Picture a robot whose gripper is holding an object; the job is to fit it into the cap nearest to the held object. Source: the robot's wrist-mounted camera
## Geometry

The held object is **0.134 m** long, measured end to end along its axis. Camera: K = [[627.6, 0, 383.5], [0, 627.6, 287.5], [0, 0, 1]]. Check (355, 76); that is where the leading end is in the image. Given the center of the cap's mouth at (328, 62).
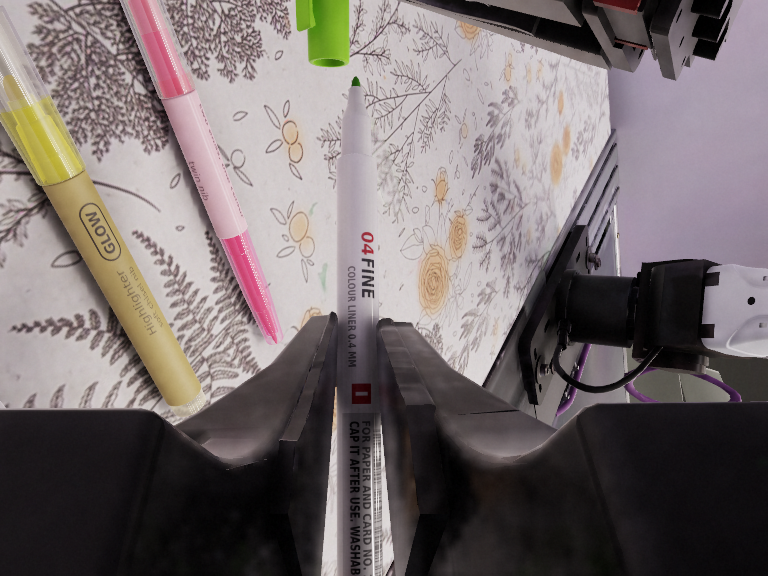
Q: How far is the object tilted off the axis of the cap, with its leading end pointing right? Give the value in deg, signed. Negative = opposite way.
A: 0
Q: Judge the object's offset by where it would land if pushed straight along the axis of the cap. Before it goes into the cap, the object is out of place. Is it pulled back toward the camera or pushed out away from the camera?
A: Pulled back
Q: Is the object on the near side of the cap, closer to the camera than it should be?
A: Yes
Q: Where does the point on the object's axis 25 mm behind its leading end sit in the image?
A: (356, 166)
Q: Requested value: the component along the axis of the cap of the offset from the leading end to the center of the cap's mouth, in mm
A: 5
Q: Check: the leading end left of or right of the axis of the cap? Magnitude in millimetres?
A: 7 mm right
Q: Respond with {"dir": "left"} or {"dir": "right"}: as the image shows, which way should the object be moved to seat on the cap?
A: {"dir": "left"}
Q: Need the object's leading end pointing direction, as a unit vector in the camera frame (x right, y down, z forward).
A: [-0.02, -0.98, 0.20]
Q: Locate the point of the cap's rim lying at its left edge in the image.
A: (313, 62)
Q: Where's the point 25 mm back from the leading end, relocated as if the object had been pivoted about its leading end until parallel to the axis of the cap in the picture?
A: (356, 173)
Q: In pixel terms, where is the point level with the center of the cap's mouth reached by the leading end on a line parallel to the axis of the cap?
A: (355, 55)
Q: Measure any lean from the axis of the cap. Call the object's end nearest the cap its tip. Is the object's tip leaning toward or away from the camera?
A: It's leaning away from the camera.
